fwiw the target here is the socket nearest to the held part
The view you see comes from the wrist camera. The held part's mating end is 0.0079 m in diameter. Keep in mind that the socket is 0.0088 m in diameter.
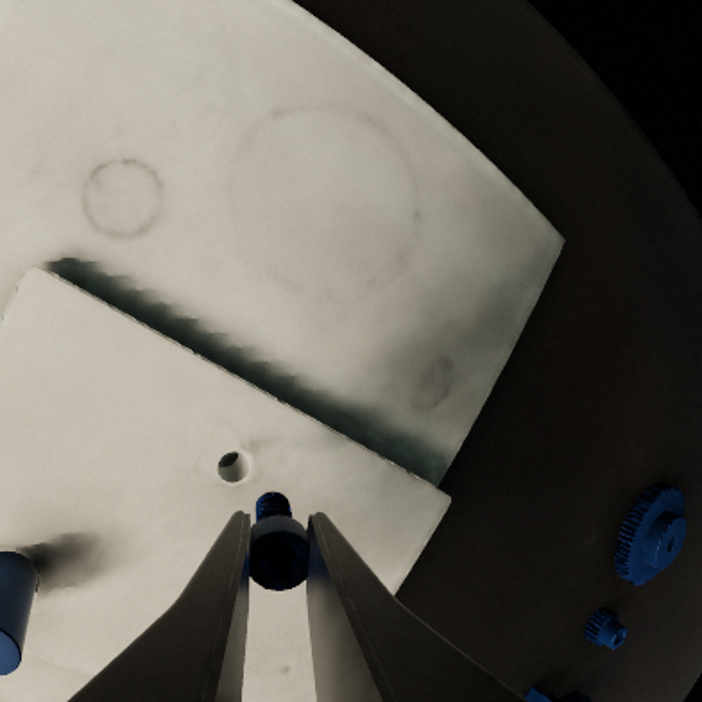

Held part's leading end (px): [272, 506]
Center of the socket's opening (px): [233, 467]
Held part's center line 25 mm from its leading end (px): [278, 555]
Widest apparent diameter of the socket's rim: 32 px
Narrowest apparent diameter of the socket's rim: 29 px
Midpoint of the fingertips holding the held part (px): [275, 525]
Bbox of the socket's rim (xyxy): [218, 452, 249, 482]
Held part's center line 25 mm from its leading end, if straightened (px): [309, 557]
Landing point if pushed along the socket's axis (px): [242, 465]

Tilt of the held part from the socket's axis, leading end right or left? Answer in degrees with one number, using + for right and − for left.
13

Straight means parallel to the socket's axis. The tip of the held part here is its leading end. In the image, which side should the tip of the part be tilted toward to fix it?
Left

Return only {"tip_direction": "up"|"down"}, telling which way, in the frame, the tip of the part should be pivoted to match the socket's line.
{"tip_direction": "up"}

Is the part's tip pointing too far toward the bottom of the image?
Yes
